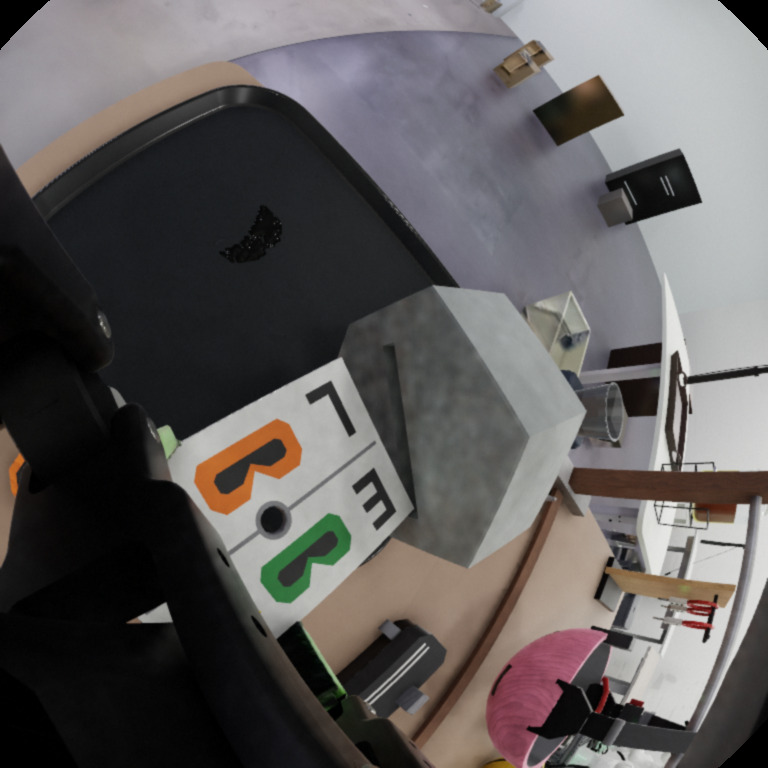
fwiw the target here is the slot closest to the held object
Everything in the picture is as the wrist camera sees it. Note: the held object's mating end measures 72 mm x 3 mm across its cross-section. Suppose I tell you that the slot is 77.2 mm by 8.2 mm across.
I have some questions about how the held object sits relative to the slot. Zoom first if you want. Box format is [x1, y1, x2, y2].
[130, 190, 490, 550]
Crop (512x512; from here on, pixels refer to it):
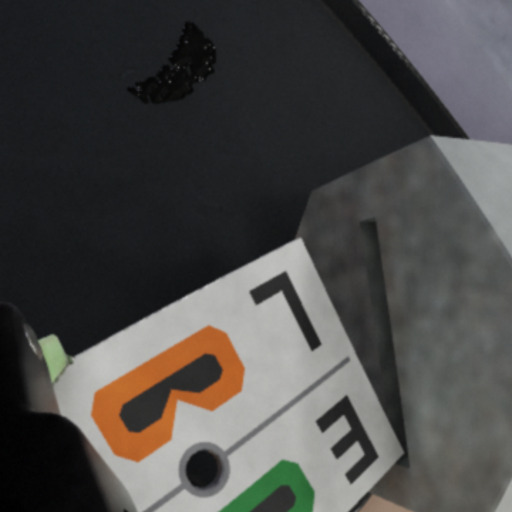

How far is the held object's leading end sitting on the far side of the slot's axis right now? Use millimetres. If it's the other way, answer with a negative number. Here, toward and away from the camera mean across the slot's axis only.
-0.3

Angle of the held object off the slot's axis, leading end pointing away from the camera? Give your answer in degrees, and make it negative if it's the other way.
8.1

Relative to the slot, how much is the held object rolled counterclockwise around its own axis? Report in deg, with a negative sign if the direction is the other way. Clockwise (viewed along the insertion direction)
3.2

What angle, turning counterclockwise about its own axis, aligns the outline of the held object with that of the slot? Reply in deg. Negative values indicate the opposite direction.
-3.2

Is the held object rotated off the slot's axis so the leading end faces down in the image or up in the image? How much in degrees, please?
19.9° up

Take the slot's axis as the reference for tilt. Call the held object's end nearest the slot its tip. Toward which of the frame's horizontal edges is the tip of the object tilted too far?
Toward the top edge

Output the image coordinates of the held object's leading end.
[352, 353]

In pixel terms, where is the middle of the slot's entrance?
[385, 346]

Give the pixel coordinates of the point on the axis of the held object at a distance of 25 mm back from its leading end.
[291, 400]

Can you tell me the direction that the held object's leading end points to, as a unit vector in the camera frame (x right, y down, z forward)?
[0.61, -0.40, 0.68]

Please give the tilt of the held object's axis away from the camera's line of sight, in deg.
53.0

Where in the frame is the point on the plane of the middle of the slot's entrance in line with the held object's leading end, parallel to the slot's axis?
[385, 345]

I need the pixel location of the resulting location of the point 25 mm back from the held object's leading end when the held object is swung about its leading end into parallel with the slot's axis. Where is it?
[273, 371]

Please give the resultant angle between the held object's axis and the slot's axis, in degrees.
21.5
